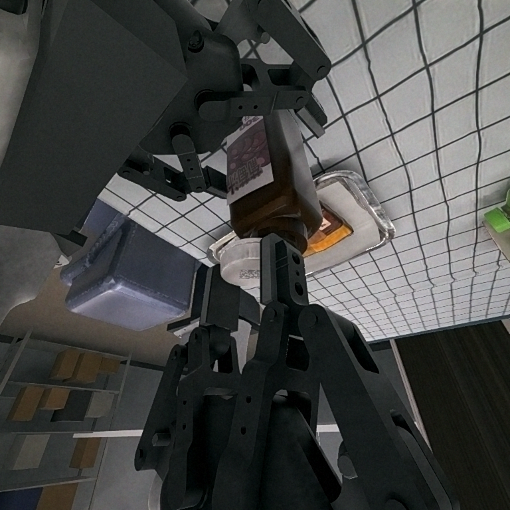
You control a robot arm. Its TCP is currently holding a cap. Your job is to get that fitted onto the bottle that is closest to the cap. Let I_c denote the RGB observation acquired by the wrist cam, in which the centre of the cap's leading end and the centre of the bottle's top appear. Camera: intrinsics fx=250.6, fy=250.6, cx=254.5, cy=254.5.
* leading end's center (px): (252,255)
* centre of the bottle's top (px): (274,252)
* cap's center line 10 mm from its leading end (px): (253,270)
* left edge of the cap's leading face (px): (220,257)
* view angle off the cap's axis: 61°
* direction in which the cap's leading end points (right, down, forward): [-0.05, -0.87, 0.49]
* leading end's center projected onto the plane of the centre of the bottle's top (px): (252,242)
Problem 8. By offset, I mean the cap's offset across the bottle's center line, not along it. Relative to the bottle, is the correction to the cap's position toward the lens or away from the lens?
Away from the lens
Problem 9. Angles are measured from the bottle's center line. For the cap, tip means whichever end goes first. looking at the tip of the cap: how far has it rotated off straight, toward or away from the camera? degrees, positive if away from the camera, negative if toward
-6°
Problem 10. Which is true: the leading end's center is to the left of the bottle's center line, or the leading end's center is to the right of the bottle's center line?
left
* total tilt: 6°
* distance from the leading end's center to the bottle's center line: 18.4 mm
